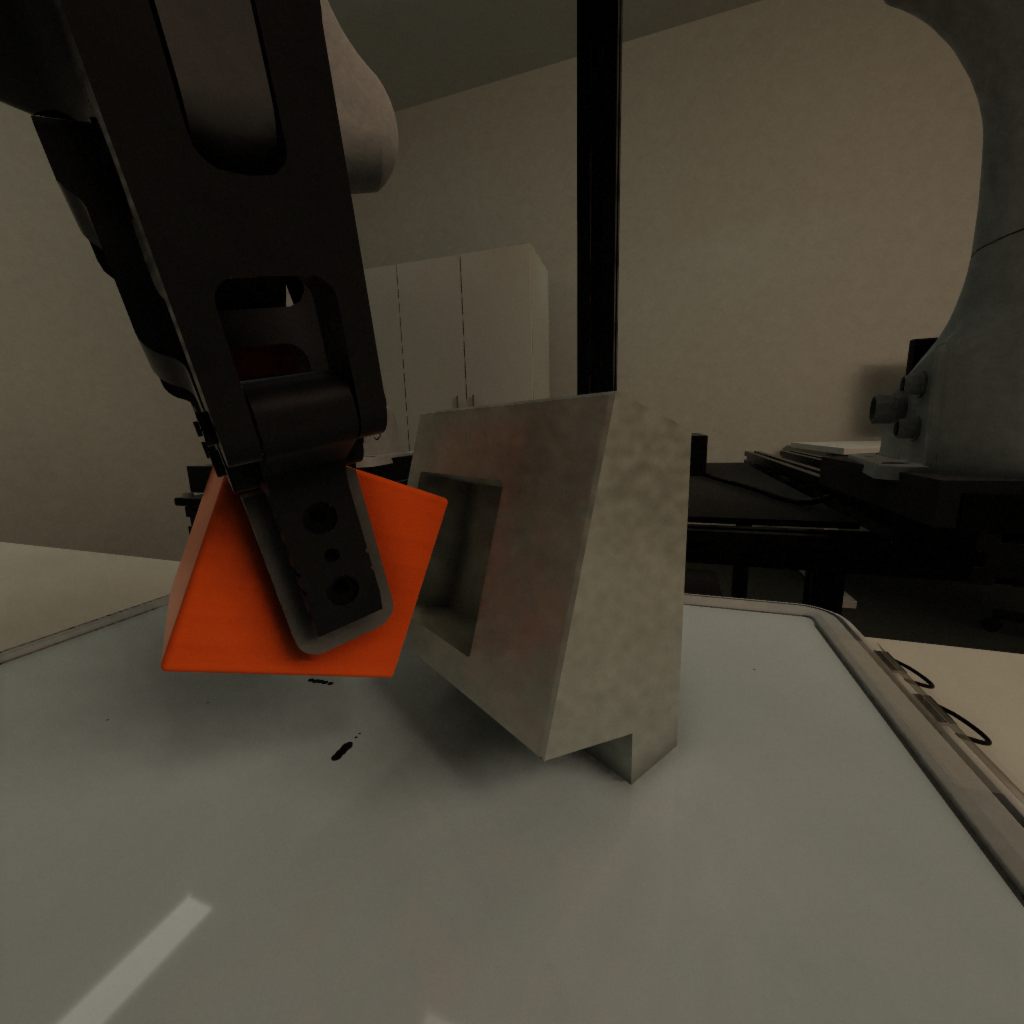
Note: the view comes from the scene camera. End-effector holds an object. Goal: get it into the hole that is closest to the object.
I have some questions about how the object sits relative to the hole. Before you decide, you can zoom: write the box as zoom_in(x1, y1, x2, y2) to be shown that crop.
zoom_in(90, 260, 620, 790)
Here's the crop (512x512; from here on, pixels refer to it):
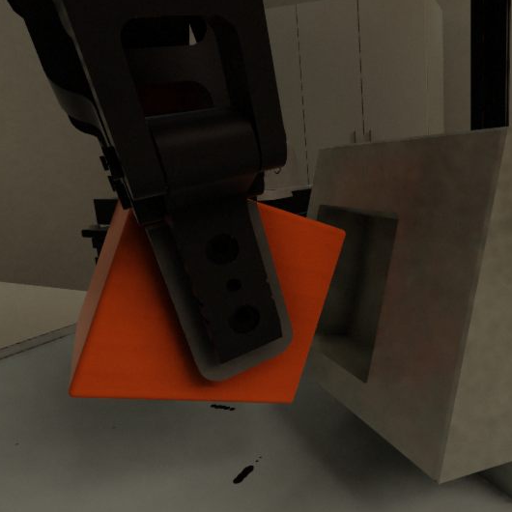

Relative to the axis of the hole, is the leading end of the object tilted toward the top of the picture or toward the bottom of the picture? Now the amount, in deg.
7° down

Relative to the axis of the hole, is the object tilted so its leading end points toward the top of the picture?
no

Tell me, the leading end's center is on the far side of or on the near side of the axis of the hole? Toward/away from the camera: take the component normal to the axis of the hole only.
far side

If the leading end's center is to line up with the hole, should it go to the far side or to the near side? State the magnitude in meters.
0.006 m to the near side

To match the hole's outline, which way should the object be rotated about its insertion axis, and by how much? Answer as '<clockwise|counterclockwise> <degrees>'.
counterclockwise 2

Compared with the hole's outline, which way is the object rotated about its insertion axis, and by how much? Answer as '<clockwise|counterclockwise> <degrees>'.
clockwise 2

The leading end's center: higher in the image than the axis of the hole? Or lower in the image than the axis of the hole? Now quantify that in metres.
0.006 m lower

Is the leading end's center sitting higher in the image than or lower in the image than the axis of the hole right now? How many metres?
0.006 m lower

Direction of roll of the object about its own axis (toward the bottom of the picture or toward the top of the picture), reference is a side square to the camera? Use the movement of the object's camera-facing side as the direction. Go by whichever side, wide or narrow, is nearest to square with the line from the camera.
down

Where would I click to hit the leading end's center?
(288, 295)

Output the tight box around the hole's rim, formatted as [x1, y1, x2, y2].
[294, 203, 399, 384]

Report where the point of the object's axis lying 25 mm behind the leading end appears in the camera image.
(208, 279)

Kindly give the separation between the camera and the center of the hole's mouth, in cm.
14.4 cm

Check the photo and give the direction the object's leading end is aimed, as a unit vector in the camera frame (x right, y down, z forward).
[0.75, 0.26, 0.61]

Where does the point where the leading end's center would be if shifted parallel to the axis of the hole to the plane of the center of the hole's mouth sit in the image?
(329, 297)

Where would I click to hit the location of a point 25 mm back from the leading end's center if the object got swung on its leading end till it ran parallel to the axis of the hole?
(206, 289)
